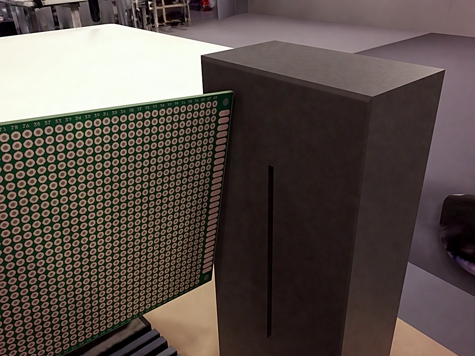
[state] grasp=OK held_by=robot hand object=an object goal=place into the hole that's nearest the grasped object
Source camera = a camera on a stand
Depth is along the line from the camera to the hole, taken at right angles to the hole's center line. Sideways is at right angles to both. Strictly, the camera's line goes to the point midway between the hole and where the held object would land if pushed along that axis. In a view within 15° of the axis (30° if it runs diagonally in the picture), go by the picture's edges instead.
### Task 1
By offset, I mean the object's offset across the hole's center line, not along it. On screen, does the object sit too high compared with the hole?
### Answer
Yes
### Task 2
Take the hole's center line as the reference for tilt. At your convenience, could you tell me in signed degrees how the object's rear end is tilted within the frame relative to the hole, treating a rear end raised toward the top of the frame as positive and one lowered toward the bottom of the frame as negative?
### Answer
+3.3°
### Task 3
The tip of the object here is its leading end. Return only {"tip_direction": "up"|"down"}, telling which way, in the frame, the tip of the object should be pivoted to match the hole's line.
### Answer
{"tip_direction": "up"}
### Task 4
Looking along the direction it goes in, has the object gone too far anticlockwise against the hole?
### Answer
No
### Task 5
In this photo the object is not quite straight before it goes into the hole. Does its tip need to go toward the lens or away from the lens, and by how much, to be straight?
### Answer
Toward the lens, 6.2°
